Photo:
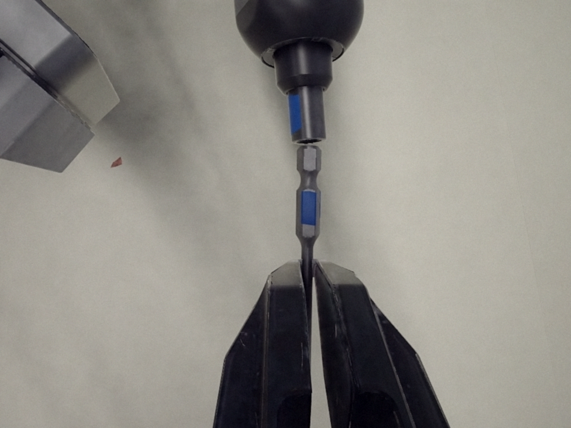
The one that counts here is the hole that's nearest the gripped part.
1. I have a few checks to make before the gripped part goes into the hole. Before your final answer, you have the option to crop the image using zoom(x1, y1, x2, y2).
zoom(230, 100, 370, 240)
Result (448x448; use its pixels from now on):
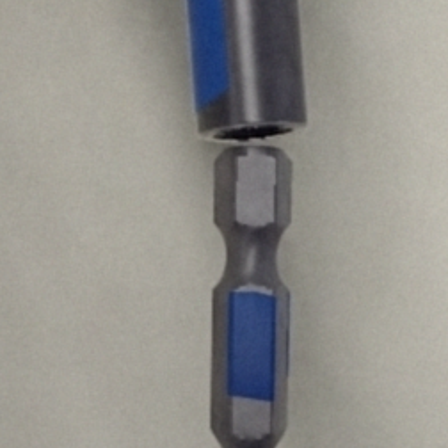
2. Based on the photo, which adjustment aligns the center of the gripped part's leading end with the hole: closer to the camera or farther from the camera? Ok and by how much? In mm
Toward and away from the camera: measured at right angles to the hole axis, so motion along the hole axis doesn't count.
1.8 mm farther
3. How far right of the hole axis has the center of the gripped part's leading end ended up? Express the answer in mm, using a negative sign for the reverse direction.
0.0
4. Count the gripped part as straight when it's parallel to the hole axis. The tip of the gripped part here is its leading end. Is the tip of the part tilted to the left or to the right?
The tip is tilted to the right.
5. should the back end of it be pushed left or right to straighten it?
right
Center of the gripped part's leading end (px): (253, 148)
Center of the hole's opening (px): (252, 133)
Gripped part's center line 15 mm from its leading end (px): (250, 315)
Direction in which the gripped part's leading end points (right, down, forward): [0.01, -1.00, -0.07]
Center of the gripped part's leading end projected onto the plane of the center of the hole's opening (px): (252, 131)
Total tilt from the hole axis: 5°
